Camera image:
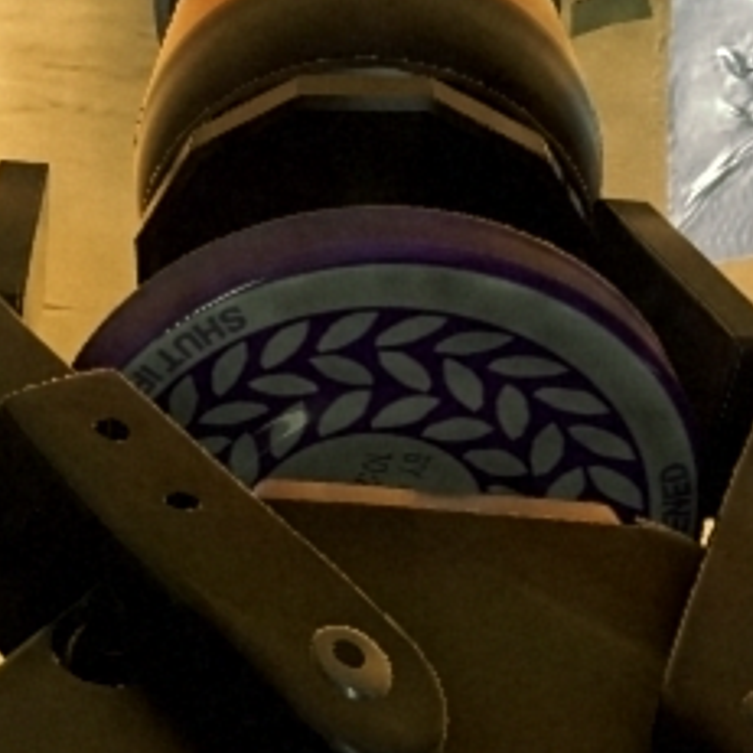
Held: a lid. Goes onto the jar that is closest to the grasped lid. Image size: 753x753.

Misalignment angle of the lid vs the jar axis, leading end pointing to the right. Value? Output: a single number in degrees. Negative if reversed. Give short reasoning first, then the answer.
Leading end at [354, 484]
10 mm back along its center line: [371, 551]
If it were straight, that would be at [354, 552]
The difference has a component of 17.1 px to the right
At about 10.47 px/mm, that's 17.1 / 10.47 = 1.6 mm
Its tail end leans asin(1.6 / 10) = 9° that way, so its leading end points to the left
Final answer: -9
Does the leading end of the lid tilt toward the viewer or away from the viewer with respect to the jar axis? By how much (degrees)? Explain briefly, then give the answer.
Leading end at [354, 484]
10 mm back along its center line: [371, 551]
If it were straight, that would be at [354, 552]
The difference has a component of 1.8 px toward the viewer
At about 7.63 px/mm, that's 1.8 / 7.63 = 0.2 mm
Its tail end leans asin(0.2 / 10) = 1° that way, so its leading end points away from the viewer
Final answer: away, 1°
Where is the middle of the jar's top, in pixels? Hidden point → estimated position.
[359, 300]
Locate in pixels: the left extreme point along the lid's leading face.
[42, 497]
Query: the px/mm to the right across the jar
7.8
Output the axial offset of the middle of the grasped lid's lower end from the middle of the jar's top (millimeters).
35.0 mm
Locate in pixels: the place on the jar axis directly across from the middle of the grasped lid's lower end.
[361, 481]
